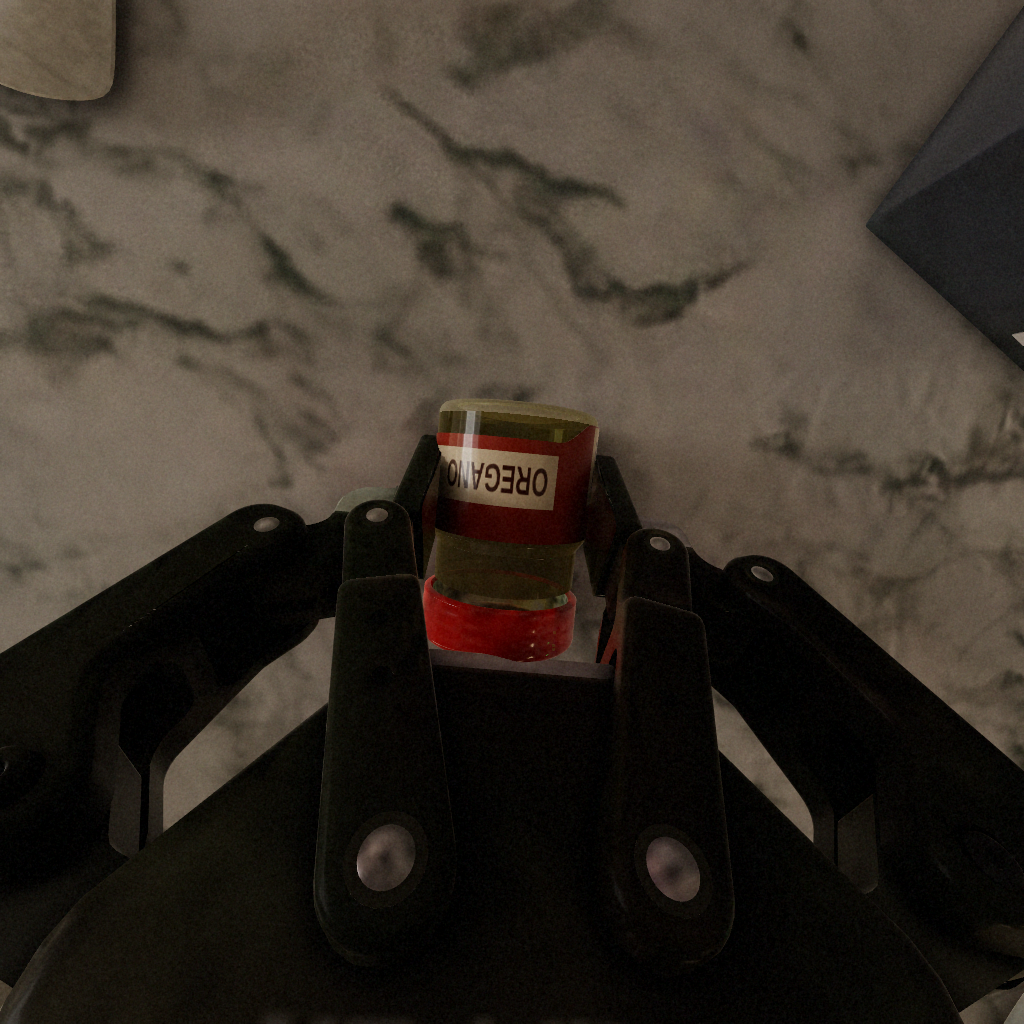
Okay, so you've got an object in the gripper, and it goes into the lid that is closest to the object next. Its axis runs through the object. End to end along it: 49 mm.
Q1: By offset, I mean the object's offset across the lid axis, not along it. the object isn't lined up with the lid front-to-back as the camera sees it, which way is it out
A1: back, away from the camera
